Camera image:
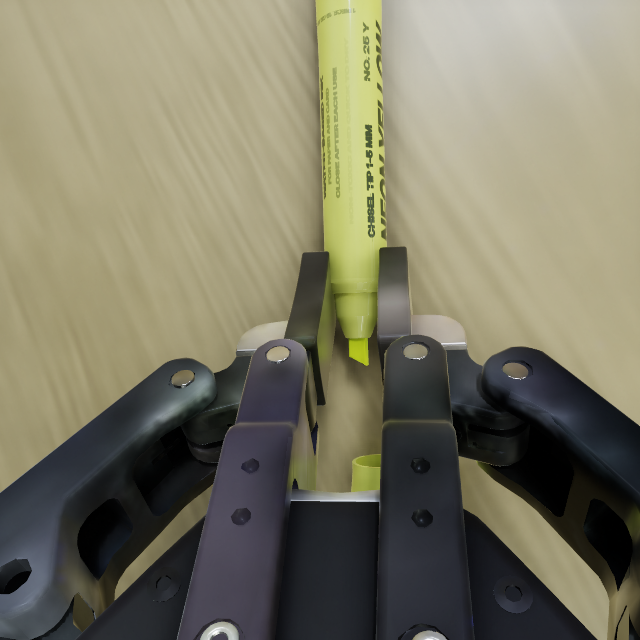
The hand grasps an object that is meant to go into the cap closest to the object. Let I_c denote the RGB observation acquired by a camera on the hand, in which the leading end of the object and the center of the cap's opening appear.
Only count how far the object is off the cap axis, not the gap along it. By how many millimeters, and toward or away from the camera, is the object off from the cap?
2.3 mm toward the camera.

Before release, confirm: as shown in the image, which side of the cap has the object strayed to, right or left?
Left
